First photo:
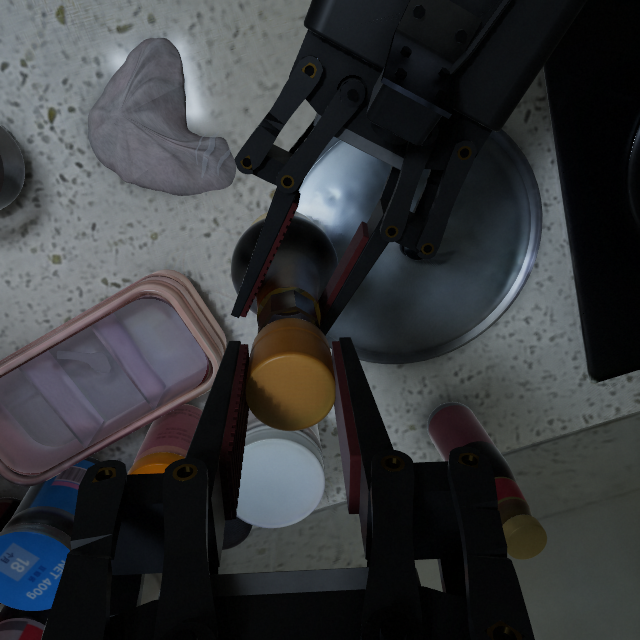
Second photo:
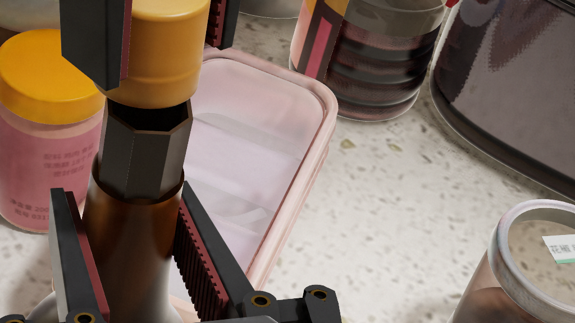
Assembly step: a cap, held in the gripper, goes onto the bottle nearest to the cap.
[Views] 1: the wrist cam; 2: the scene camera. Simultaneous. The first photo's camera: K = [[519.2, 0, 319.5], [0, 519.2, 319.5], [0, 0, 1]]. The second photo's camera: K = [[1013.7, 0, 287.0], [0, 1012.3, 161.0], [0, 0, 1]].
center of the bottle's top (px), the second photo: (149, 104)
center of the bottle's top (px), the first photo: (290, 338)
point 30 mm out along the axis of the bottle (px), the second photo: (163, 28)
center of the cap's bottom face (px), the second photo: (145, 78)
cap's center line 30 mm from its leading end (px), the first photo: (291, 391)
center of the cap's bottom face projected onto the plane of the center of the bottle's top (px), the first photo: (290, 347)
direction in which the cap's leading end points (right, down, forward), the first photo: [-0.05, -0.41, 0.91]
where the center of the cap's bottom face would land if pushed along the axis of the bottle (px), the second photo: (142, 96)

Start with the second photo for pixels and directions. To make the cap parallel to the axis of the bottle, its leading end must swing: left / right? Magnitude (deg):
left, 3°

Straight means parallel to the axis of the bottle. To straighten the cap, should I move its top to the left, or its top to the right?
Top to the right
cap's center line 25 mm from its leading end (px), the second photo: (151, 8)

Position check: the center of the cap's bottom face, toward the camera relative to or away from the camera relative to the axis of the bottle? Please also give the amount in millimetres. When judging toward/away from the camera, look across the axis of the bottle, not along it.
away, 3.1 mm

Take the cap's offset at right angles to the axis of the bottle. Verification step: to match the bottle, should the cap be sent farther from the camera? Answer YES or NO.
NO
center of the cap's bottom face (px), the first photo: (290, 353)

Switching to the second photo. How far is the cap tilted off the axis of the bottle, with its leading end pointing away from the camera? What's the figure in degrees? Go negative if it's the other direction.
-6
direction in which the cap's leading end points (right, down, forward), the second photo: [-0.16, 0.78, 0.60]
